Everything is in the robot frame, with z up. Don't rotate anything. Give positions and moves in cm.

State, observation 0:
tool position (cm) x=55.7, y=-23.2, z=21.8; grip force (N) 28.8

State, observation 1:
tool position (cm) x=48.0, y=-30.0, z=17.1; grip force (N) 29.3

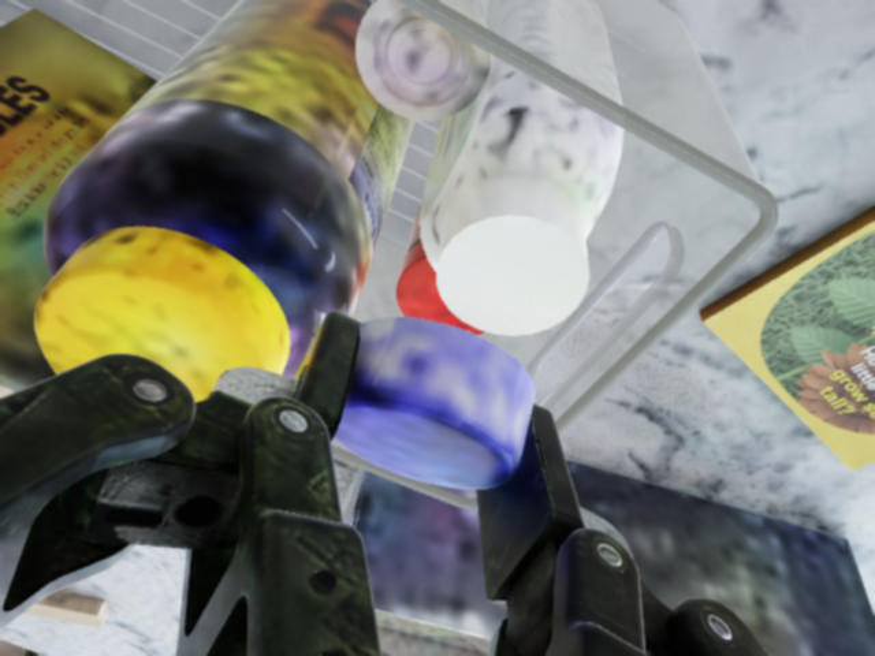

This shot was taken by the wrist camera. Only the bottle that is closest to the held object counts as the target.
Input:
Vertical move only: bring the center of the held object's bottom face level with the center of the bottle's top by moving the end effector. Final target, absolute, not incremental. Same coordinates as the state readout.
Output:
x=48.0, y=-30.0, z=13.8
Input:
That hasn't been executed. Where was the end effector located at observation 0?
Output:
x=55.7, y=-23.2, z=21.8
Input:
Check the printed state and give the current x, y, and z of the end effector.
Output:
x=48.0, y=-30.0, z=17.1
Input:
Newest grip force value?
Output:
29.3 N
